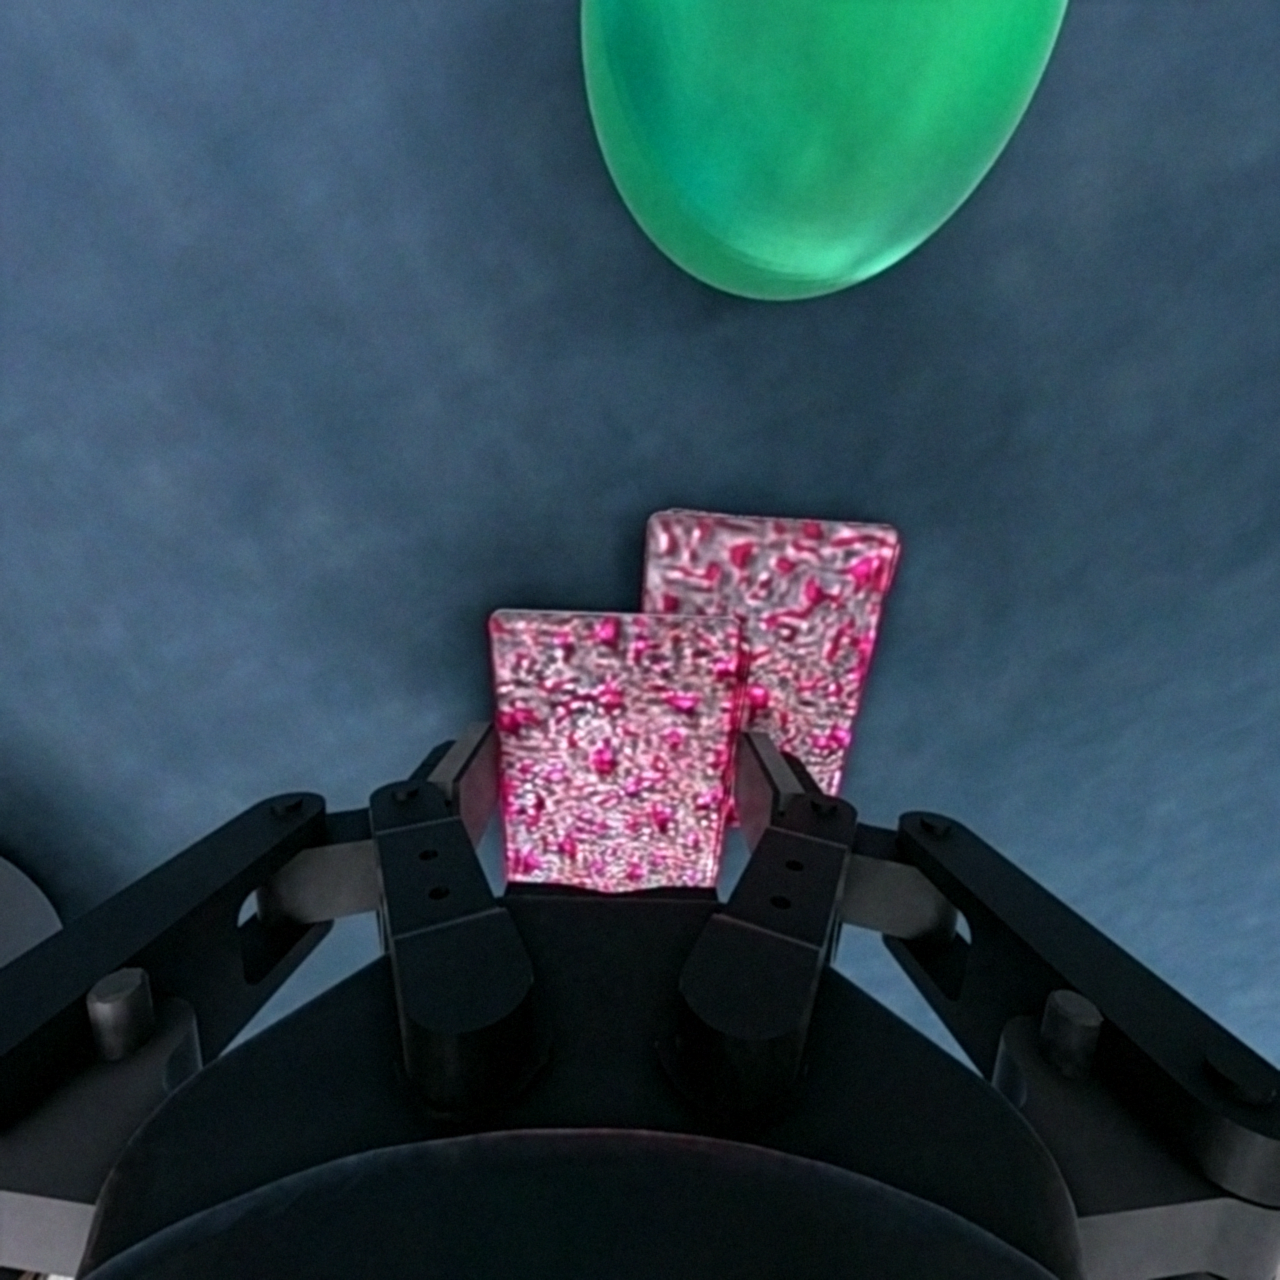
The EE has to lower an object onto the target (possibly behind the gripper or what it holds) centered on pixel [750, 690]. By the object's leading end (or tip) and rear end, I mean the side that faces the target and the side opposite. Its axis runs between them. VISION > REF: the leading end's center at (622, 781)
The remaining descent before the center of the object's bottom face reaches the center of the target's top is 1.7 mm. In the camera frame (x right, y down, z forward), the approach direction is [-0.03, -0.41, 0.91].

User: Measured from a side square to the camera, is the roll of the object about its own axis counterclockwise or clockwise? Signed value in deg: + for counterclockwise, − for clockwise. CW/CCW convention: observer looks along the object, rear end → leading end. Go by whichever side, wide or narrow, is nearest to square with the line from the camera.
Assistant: -1

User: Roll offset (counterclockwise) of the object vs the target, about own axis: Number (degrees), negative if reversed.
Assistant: 0

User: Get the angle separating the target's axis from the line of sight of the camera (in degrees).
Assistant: 32

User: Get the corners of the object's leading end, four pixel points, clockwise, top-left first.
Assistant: (505, 627), (753, 639), (713, 901), (515, 894)

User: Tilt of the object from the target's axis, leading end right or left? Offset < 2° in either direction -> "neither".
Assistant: neither

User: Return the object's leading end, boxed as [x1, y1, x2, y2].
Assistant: [505, 627, 753, 901]

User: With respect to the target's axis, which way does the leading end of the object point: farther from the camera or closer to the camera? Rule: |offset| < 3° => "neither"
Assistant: neither

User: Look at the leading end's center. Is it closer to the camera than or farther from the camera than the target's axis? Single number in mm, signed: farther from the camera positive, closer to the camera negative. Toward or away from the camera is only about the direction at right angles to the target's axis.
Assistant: 20.7

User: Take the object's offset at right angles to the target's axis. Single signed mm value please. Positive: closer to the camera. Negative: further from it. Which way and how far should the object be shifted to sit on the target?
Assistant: 20.7

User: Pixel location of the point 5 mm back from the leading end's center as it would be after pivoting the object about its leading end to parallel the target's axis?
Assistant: (622, 793)

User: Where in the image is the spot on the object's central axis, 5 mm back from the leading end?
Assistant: (622, 793)

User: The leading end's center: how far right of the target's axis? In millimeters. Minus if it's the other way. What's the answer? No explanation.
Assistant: -37.5

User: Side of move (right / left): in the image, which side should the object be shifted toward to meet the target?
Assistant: Right

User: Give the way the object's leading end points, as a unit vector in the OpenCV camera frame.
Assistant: [-0.01, -0.41, 0.91]

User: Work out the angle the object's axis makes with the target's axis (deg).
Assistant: 1
